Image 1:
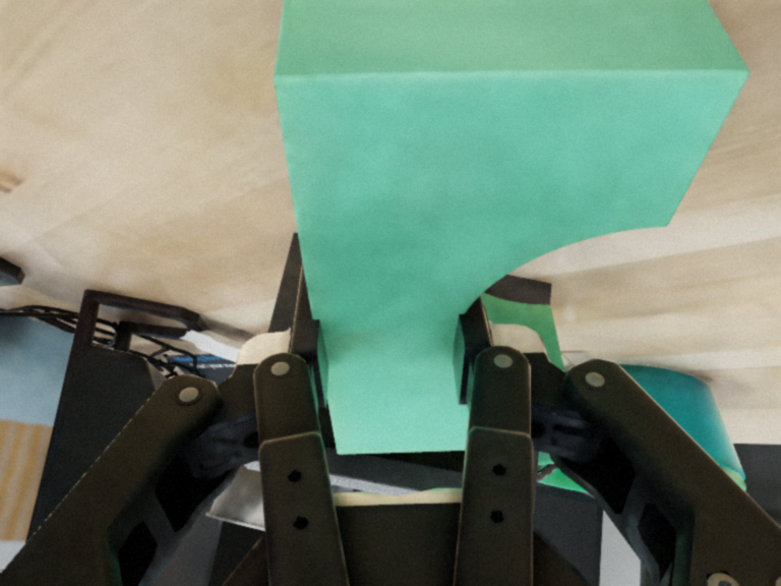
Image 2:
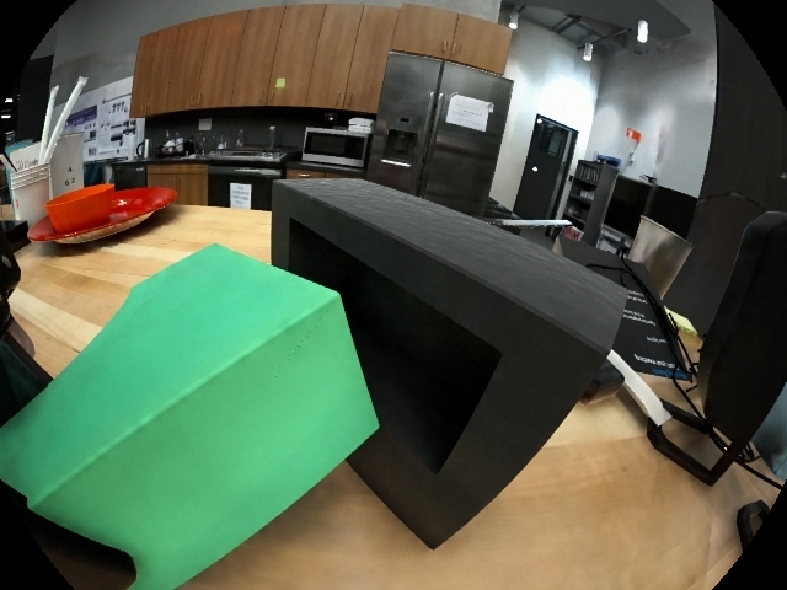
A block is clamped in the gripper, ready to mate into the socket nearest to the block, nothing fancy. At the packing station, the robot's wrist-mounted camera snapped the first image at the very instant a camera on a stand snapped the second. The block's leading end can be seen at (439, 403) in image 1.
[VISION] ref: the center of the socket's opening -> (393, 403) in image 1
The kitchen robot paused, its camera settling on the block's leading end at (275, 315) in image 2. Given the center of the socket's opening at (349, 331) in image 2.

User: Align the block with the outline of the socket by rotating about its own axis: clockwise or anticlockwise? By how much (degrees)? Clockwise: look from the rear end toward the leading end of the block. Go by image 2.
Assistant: clockwise, 11 degrees
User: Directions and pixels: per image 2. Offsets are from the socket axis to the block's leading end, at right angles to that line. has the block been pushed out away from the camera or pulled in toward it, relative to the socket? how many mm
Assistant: pushed out away from the camera, 12 mm
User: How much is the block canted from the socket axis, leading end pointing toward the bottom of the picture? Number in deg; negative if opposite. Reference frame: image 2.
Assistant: -15
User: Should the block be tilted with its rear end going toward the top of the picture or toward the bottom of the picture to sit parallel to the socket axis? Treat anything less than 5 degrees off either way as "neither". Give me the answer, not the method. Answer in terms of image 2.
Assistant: up
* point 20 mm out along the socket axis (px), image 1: (399, 392)
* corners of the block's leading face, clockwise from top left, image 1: (338, 362), (531, 357), (548, 448), (336, 455)
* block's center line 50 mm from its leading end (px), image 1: (450, 330)
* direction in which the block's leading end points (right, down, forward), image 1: [-0.01, 0.59, 0.81]
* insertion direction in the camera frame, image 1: [-0.10, 0.37, 0.92]
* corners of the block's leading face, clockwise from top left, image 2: (216, 241), (341, 291), (381, 426), (251, 324)
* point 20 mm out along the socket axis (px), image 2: (281, 354)
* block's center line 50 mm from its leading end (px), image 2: (128, 411)
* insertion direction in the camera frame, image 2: [0.73, -0.22, 0.64]
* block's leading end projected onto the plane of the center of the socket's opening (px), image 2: (320, 303)
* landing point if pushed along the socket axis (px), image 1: (432, 411)
